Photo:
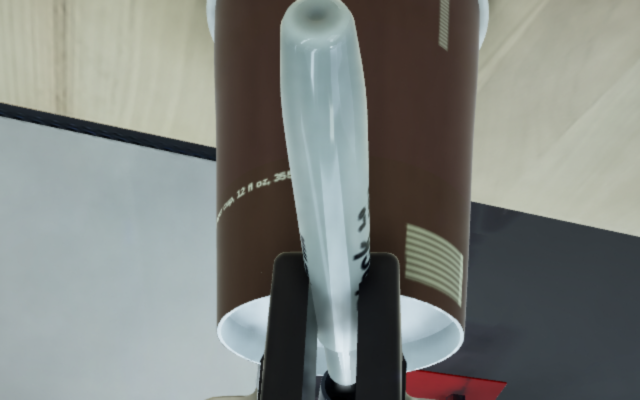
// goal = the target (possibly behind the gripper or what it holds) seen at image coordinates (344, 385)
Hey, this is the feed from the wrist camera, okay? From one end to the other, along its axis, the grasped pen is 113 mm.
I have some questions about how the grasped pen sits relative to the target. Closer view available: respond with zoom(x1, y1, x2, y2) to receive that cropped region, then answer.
zoom(280, 280, 400, 400)
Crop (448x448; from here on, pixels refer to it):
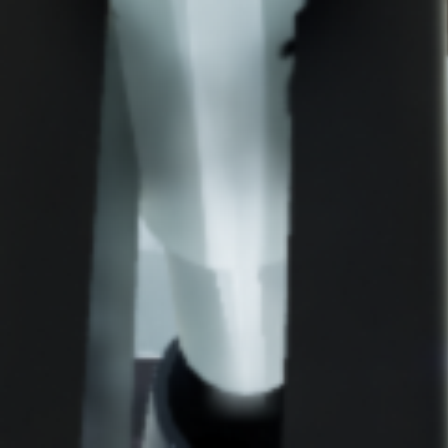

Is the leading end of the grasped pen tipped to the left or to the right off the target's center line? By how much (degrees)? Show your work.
Leading end at [246, 325]
30 mm back along its center line: [231, 144]
If it were straight, that would be at [285, 146]
The difference has a component of 52.4 px to the left
At about 18.4 px/mm, that's 52.4 / 18.4 = 2.8 mm
Its tail end leans asin(2.8 / 30) = 5° that way, so its leading end points to the right
Answer: 5° right

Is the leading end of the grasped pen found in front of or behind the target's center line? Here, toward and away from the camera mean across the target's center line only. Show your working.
Leading end at [246, 325], target at [239, 392]
Gap along the axis ≈ 19.8 mm
Pushed straight in, it lands at [227, 416]
Its miss has a component of 26.2 px toward the viewer
Scale that way ≈ 13.97 px/mm
Offset = 26.2 / 13.97 = 1.9 mm
Answer: In front

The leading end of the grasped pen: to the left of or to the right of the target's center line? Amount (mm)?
0.5 mm left
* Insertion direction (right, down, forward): [-0.04, 0.52, 0.85]
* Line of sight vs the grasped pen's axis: 19°
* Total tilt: 6°
